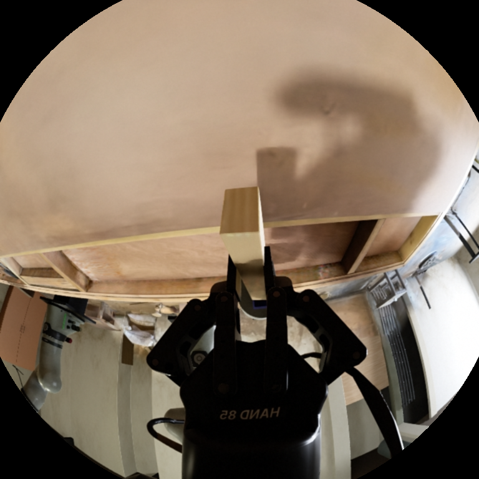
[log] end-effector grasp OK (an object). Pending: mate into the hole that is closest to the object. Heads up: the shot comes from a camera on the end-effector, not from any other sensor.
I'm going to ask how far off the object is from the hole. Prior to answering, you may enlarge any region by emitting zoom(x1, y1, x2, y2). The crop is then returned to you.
zoom(220, 250, 320, 350)
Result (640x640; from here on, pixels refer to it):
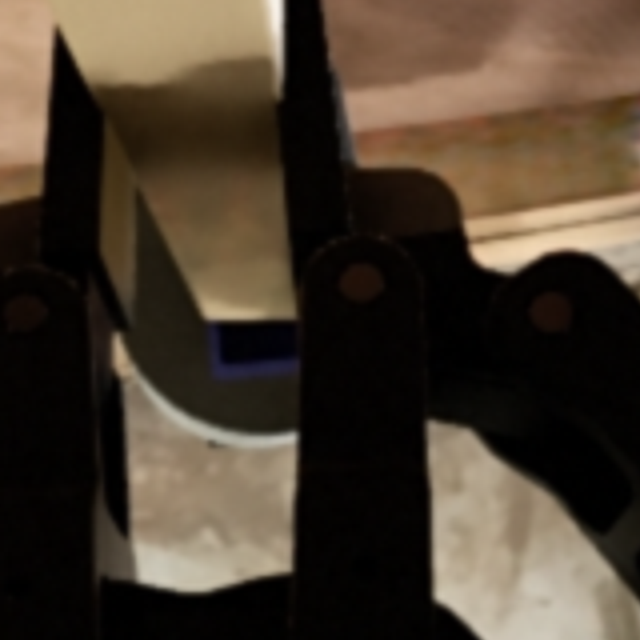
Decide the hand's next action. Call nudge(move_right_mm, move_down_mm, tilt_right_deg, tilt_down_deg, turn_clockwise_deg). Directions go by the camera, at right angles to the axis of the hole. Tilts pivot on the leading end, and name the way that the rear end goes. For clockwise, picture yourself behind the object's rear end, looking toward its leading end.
nudge(2.7, 5.8, 6, 3, -5)
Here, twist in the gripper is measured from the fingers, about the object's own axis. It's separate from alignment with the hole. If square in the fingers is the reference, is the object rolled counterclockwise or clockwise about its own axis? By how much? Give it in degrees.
clockwise, 4°
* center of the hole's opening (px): [265, 281]
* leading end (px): [256, 241]
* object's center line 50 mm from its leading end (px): [237, 164]
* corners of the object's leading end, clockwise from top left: [207, 166], [305, 163], [307, 318], [204, 320]
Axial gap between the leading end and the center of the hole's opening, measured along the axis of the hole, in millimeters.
Unclear from nearly end-on: roughly 9 to 37 mm. A look from the side would settle it.
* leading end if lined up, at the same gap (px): [270, 267]
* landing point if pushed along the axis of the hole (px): [252, 256]
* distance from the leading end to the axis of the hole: 6 mm
